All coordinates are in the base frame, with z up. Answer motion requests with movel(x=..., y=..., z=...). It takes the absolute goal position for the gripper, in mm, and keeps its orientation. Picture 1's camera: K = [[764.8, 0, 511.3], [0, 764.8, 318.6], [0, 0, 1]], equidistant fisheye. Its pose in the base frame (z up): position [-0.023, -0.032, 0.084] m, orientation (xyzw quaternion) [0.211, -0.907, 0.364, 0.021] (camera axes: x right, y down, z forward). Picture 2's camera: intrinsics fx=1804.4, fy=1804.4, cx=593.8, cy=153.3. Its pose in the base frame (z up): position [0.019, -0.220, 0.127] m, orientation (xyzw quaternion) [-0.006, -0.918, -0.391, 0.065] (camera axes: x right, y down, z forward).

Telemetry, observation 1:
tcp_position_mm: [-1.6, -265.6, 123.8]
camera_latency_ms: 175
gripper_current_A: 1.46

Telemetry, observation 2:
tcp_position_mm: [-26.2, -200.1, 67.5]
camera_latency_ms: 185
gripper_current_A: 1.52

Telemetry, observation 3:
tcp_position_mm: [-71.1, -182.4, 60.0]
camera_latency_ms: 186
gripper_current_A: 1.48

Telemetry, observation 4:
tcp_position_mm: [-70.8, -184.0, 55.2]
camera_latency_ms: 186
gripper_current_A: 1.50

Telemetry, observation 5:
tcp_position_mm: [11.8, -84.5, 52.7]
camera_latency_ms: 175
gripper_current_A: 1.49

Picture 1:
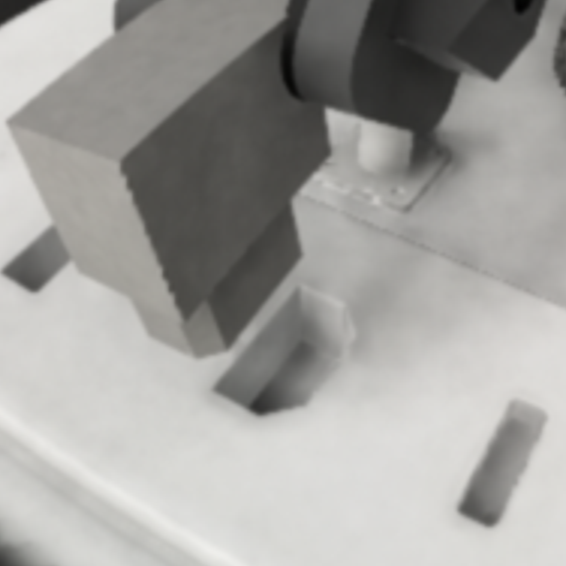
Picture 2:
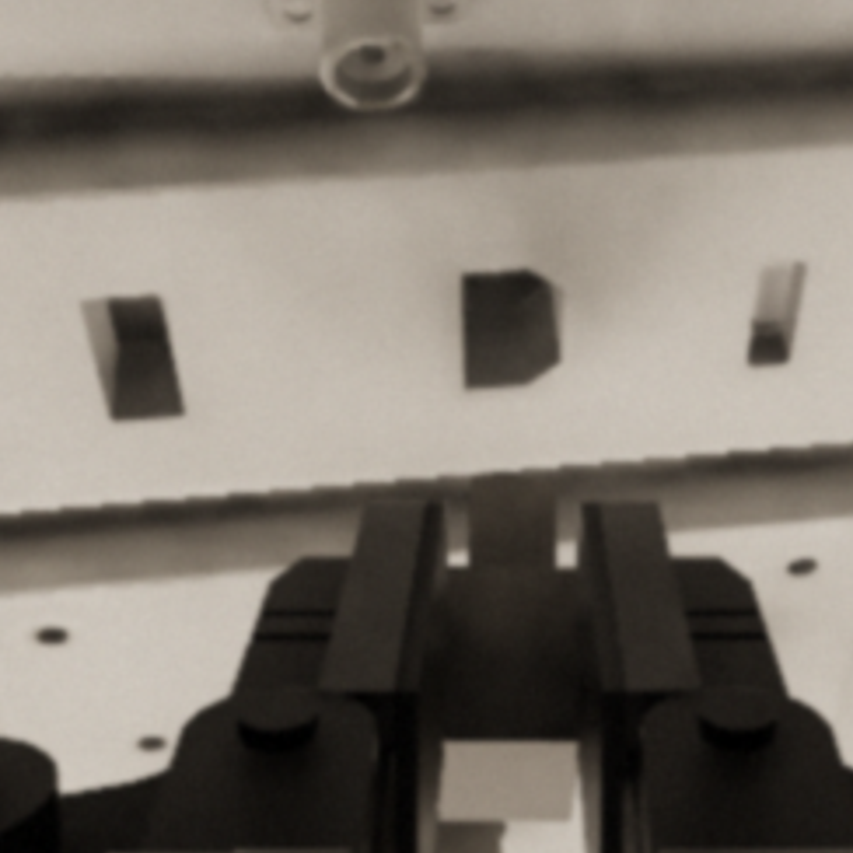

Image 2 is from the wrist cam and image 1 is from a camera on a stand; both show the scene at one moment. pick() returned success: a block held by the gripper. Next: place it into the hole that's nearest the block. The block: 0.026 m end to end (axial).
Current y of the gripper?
-84.5
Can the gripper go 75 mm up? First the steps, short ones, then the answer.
Now at [11.8, -84.5, 52.7]
Move by [0.0, 0.0, 75.0]
x: 11.8 + 0.0 = 11.8
y: -84.5 + 0.0 = -84.5
z: 52.7 + 75.0 = 127.7
So: movel(x=11.8, y=-84.5, z=127.7)
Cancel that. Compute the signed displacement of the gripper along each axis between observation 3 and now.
[82.9, 97.9, -7.3]
